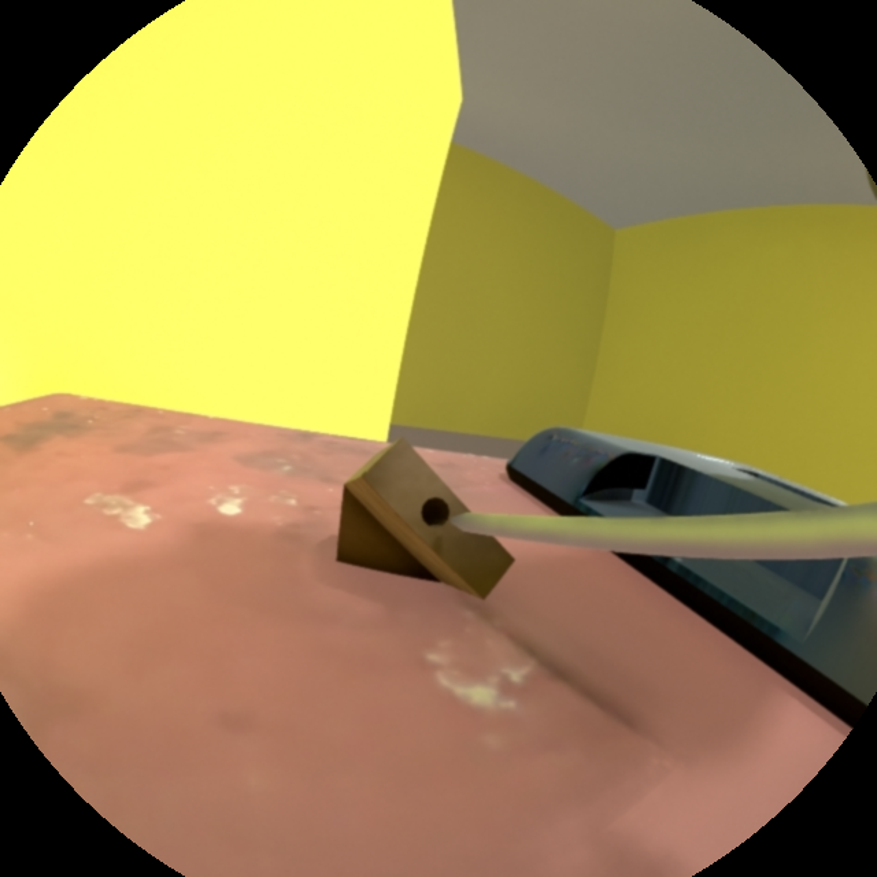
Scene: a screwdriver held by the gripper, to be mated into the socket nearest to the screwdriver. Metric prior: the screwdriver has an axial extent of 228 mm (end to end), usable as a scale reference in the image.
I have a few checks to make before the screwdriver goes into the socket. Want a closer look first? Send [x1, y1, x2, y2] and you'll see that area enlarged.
[400, 460, 540, 600]
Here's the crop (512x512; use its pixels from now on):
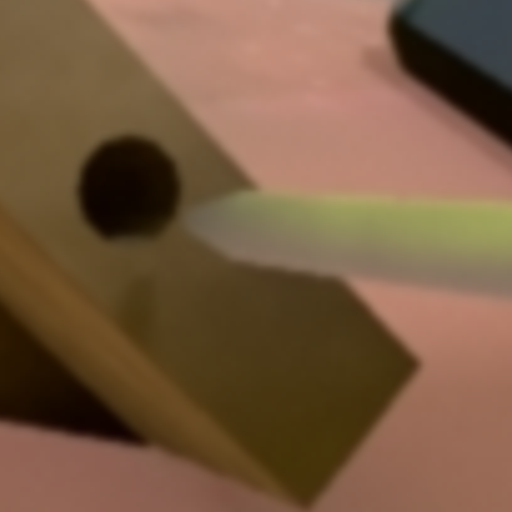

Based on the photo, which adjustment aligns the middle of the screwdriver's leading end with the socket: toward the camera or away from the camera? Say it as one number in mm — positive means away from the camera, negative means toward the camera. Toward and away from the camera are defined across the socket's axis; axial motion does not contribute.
-2.4

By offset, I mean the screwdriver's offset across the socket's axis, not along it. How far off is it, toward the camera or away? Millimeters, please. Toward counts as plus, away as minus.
-2.4 mm

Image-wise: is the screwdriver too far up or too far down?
Too far down

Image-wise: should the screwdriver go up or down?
Up

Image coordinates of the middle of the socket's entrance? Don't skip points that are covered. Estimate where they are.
(129,190)

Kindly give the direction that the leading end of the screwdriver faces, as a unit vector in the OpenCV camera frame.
[-0.39, 0.16, 0.91]

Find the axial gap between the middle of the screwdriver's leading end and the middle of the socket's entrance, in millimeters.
5.1

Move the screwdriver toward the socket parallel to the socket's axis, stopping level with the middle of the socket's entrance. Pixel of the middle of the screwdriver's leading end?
(161,218)

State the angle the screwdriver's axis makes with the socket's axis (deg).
2
